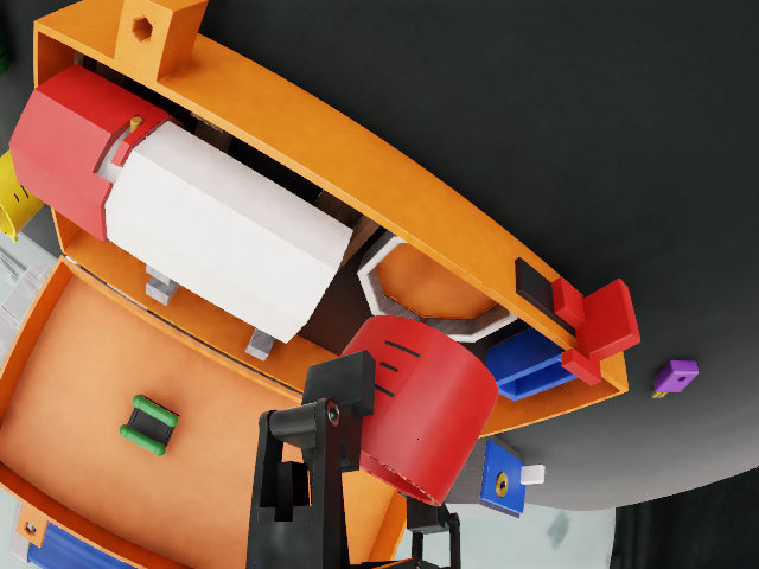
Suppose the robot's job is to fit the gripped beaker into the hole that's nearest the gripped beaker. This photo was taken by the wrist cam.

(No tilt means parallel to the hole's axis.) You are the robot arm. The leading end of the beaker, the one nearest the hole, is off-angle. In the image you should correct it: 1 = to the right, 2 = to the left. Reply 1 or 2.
2

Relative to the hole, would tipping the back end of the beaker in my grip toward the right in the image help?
Yes

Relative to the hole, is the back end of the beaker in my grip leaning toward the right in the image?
No

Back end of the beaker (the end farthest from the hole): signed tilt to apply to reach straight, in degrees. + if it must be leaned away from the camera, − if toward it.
-4°
